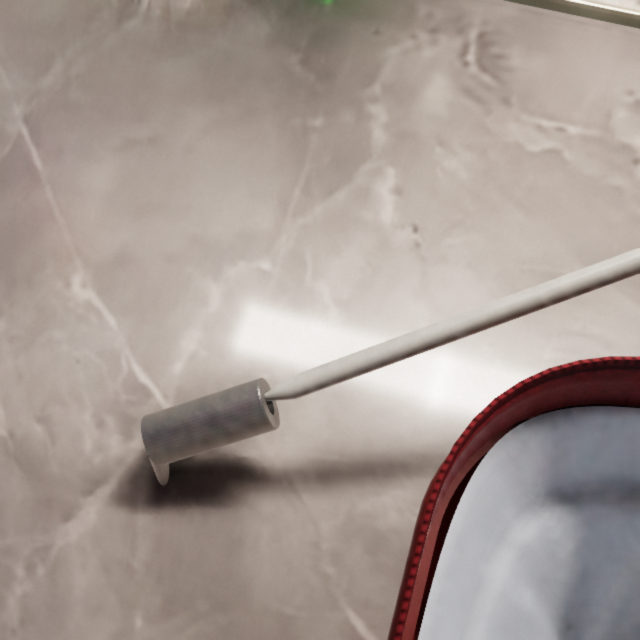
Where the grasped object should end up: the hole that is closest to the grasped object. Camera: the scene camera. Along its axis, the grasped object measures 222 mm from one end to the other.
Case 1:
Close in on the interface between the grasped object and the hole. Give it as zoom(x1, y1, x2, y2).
zoom(210, 340, 310, 440)
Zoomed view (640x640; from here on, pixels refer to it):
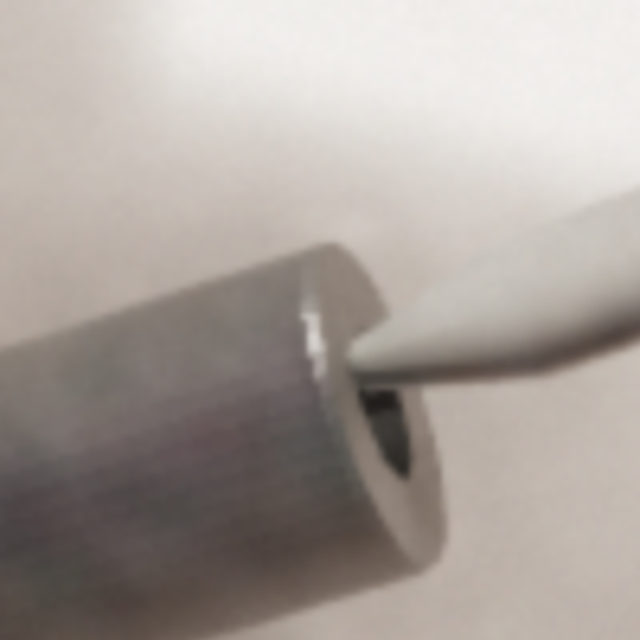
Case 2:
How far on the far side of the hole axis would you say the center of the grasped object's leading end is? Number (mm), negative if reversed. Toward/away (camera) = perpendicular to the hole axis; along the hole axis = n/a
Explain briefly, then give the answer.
Leading end at [351, 371], hole at [382, 405]
Gap along the axis ≈ 0.1 mm
Pushed straight in, it lands at [348, 372]
Its miss has a component of 21.7 px to the near side
Scale that way ≈ 5.76 px/mm
Offset = 21.7 / 5.76 = 3.8 mm
Answer: -3.8
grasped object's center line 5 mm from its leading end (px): [457, 332]
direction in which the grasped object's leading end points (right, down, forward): [-0.93, 0.35, 0.13]
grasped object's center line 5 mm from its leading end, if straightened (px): [458, 337]
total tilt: 4 degrees
